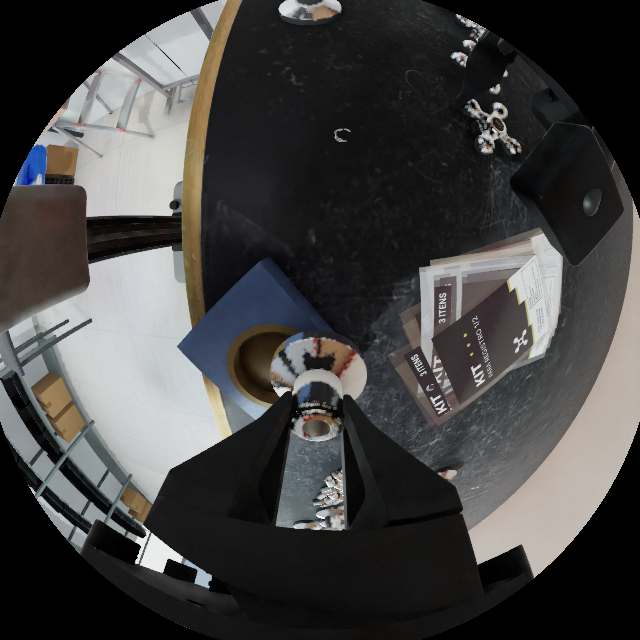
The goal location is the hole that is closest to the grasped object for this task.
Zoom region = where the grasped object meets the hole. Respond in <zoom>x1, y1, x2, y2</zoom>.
<zoom>150, 150, 460, 460</zoom>
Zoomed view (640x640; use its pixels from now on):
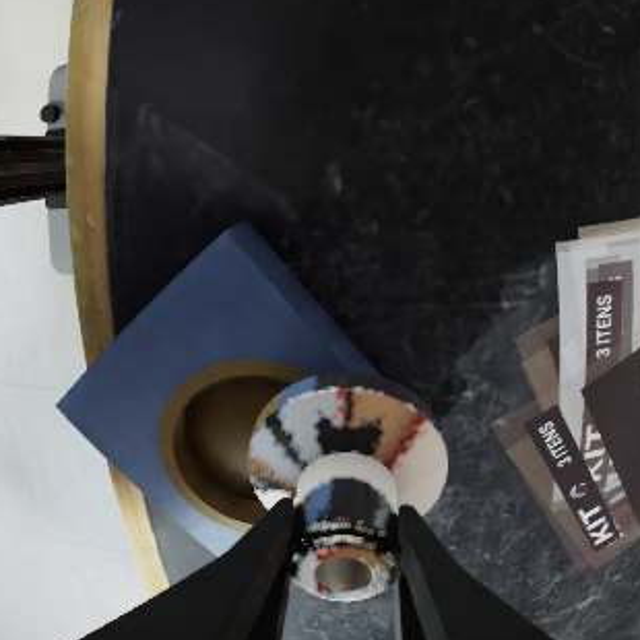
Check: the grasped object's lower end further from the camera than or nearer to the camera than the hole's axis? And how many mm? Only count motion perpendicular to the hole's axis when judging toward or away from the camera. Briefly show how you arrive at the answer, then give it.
Leading end at (347, 457), hole at (259, 458)
Gap along the axis ≈ 18.7 mm
Pushed straight in, it lands at (347, 425)
Its miss has a component of 47.3 px nearer to the camera
Scale that way ≈ 2.53 px/mm
Offset = 47.3 / 2.53 = 18.7 mm
Answer: nearer, 18.7 mm
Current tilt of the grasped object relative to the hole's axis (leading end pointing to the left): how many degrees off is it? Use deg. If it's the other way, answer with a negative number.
-1
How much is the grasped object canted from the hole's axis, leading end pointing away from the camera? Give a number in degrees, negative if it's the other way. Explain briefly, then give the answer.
If it were straight, the grasped object would be seen about 34° from end-on
It's seen about 39° from end-on
Its back end leans 39 - 34 = 5° further from the camera, so its leading end points nearer to the camera
Answer: -5
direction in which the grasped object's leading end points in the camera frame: [0.02, -0.44, 0.90]
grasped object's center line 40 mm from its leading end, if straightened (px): (348, 555)
